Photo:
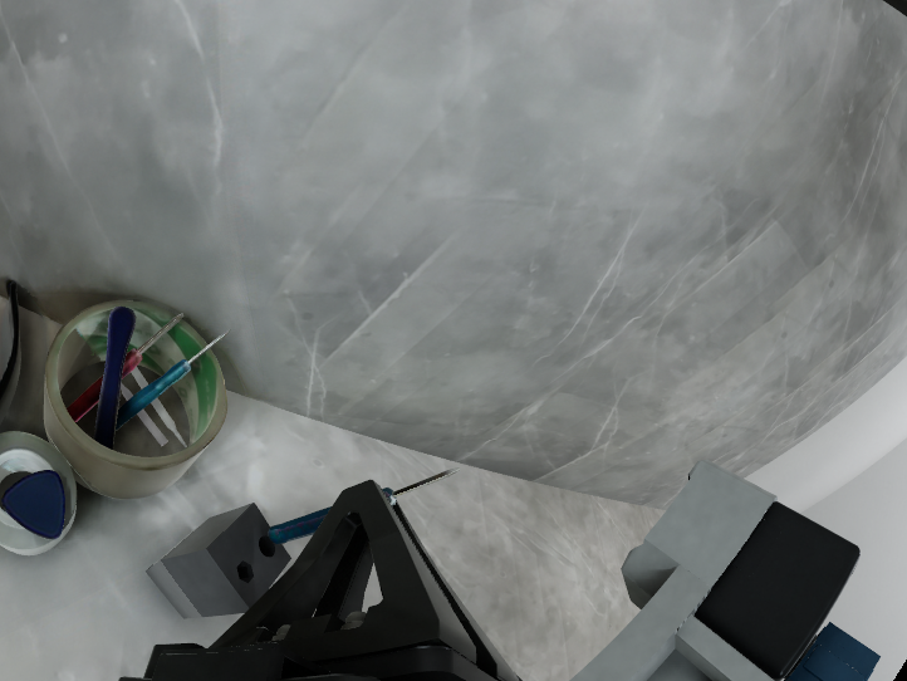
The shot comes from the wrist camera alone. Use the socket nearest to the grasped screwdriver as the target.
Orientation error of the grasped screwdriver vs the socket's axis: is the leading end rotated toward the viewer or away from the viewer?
Toward
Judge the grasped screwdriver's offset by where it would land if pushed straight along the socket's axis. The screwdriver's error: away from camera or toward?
Away from the camera.
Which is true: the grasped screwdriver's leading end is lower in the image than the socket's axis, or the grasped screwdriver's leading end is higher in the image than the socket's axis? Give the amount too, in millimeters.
Higher, 4 mm
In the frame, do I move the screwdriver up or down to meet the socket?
down
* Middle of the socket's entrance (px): (267, 546)
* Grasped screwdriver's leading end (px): (271, 536)
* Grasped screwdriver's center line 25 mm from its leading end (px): (322, 520)
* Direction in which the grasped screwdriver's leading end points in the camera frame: [-0.84, 0.46, 0.30]
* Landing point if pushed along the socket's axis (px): (269, 536)
